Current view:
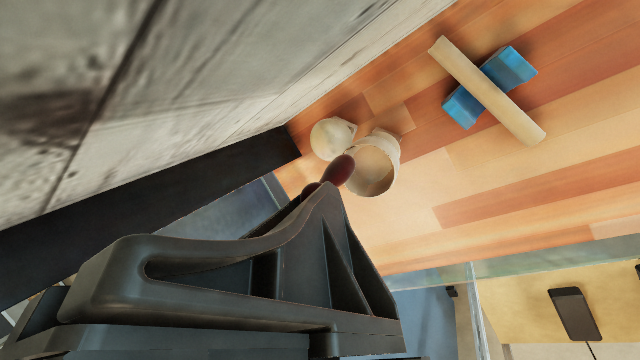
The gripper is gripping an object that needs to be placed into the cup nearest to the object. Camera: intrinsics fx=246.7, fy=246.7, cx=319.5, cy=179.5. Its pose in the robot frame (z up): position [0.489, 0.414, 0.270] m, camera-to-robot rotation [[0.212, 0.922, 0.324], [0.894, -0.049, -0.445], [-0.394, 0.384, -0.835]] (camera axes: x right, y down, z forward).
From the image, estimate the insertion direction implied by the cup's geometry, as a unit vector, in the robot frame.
[0.00, 0.00, -1.00]

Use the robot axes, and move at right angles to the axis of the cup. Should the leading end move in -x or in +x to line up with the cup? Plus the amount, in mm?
+x, 9 mm

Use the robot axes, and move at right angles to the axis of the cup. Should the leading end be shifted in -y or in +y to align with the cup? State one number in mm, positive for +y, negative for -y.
15

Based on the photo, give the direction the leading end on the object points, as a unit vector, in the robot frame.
[0.01, -0.03, -1.00]

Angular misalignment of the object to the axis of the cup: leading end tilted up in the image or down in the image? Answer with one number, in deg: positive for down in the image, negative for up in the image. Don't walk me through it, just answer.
1

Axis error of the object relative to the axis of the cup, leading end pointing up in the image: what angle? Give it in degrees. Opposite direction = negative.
-1

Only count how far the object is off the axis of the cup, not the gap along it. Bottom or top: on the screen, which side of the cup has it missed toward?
top
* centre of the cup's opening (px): [365, 172]
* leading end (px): [345, 163]
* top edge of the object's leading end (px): [346, 153]
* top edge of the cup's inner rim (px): [367, 145]
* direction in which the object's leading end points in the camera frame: [0.37, -0.37, 0.85]
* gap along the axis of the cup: 1 mm
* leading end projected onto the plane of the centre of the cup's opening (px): [346, 163]
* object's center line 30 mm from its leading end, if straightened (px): [332, 177]
